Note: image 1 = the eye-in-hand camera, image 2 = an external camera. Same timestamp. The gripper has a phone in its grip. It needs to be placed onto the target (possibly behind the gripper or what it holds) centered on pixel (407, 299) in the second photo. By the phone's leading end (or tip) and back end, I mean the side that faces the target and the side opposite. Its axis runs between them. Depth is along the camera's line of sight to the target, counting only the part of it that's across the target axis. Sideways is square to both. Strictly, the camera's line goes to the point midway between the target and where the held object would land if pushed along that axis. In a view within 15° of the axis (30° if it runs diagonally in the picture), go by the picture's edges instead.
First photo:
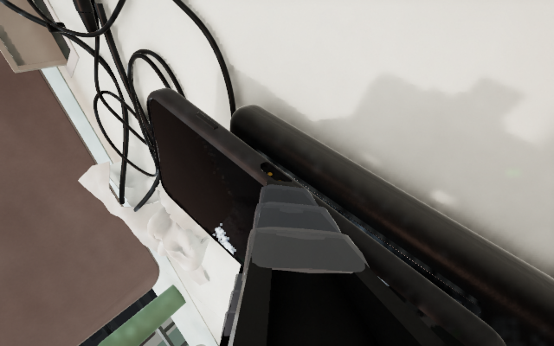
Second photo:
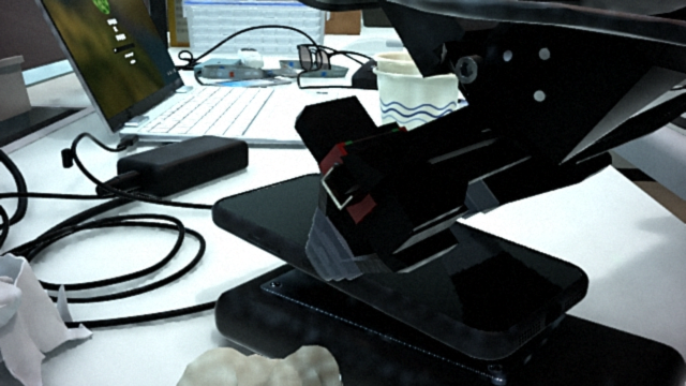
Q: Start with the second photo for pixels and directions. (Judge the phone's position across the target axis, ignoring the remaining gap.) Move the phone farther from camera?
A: No
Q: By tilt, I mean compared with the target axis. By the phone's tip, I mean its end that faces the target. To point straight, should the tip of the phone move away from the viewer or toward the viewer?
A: toward
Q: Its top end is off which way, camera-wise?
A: Toward the camera.
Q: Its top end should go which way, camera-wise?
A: Away from the camera.
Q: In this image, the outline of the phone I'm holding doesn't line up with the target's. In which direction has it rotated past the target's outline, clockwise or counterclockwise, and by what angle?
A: Clockwise, 6°.
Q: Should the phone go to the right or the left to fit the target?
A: It should go to the right.
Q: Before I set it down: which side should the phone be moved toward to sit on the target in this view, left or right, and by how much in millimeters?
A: Right, 11.8 millimeters
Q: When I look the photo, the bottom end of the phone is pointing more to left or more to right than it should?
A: left
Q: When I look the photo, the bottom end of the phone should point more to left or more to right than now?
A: right
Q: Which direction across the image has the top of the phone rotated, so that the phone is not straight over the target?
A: Right
